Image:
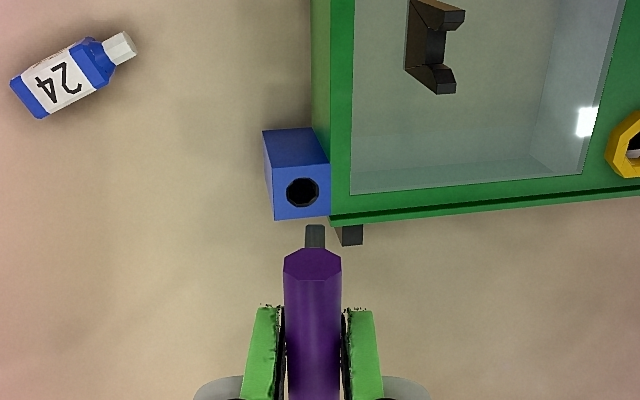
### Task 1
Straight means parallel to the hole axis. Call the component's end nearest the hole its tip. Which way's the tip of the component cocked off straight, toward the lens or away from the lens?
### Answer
Away
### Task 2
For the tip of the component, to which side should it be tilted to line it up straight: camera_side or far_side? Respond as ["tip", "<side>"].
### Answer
["tip", "camera_side"]
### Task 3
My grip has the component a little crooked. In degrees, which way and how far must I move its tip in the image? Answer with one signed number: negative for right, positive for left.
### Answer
9.9°
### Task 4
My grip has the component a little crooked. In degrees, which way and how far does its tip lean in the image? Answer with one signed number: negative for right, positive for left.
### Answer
-9.9°
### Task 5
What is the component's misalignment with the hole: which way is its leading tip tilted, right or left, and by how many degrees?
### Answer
Right, 9.9 degrees
